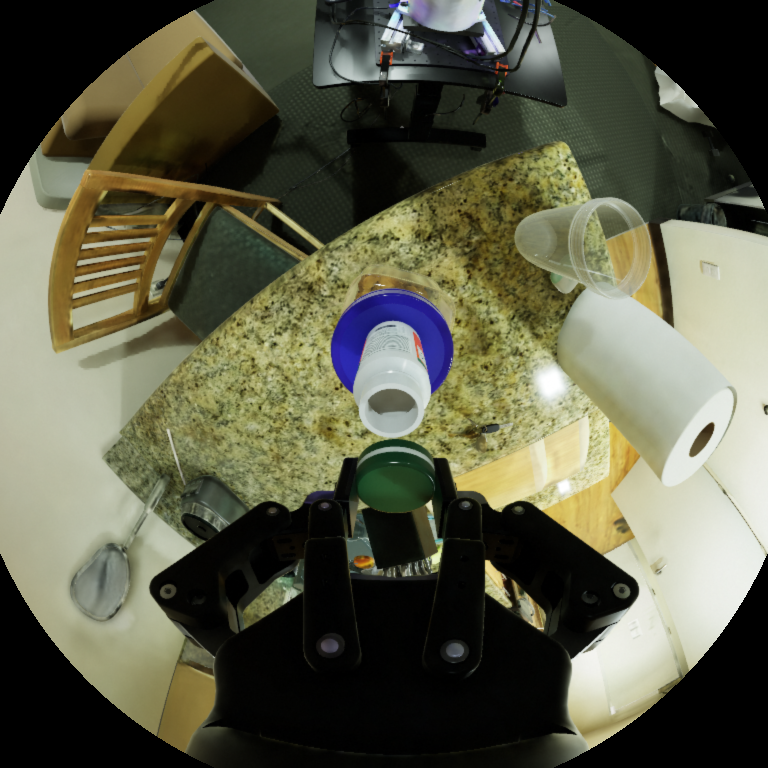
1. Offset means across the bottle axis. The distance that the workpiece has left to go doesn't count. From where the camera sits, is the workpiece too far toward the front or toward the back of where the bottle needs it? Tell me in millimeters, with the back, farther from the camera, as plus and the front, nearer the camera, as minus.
+9.5 mm
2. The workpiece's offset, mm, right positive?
2.7 mm
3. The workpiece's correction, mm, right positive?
-2.7 mm
